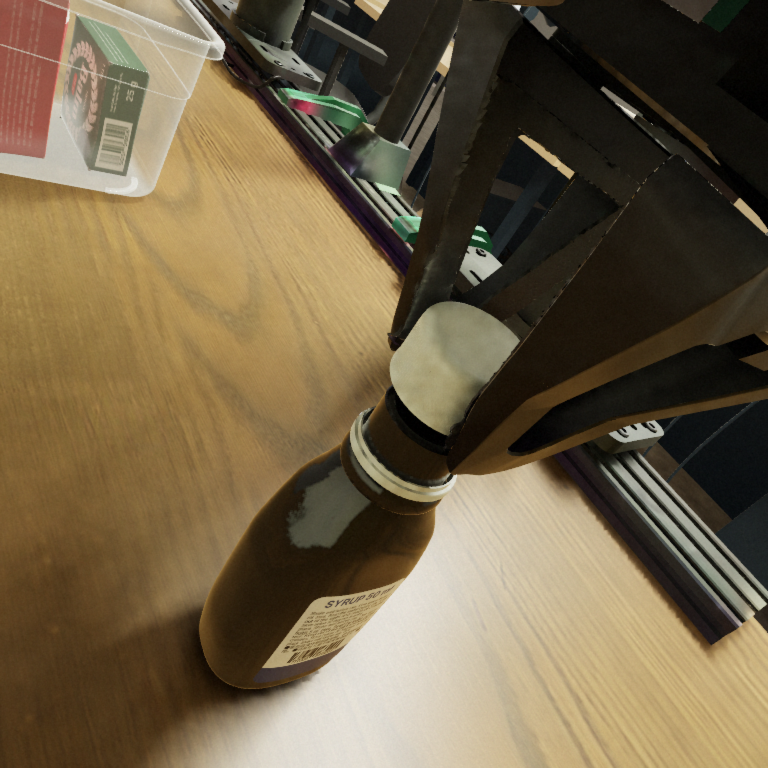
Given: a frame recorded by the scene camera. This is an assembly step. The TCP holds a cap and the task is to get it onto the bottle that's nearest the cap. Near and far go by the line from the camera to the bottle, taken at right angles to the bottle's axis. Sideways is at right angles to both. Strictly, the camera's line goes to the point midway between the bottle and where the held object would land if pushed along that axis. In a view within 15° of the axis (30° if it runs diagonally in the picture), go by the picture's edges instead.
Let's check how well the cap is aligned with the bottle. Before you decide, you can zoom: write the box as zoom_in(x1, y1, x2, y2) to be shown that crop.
zoom_in(330, 300, 540, 510)
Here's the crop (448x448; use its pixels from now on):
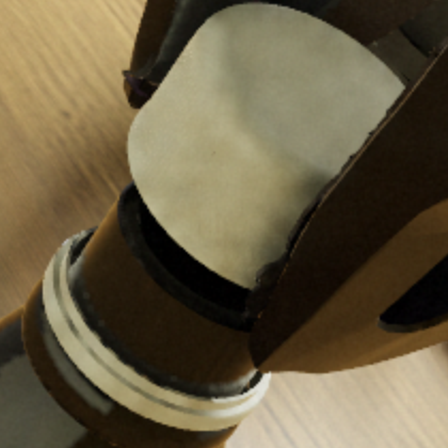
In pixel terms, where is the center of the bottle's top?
[216, 247]
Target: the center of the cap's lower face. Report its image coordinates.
[246, 192]
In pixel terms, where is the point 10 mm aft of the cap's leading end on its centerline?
[293, 131]
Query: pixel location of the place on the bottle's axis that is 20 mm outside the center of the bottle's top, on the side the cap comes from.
[314, 114]
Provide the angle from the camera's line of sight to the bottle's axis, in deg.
58
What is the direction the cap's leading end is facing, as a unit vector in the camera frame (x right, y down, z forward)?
[-0.43, 0.65, 0.63]
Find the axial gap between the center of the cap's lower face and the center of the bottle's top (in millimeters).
6
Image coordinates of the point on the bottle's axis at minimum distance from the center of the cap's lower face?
[246, 206]
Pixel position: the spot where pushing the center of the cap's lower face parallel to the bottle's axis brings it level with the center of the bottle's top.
[217, 232]
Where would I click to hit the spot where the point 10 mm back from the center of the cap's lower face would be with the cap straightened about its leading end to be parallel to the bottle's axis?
[295, 126]
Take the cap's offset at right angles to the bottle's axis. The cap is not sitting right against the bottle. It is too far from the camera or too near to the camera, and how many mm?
Too far from the camera, by 3 mm.
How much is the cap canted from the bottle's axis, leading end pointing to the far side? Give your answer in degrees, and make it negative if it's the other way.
7
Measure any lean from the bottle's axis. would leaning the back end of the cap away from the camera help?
yes
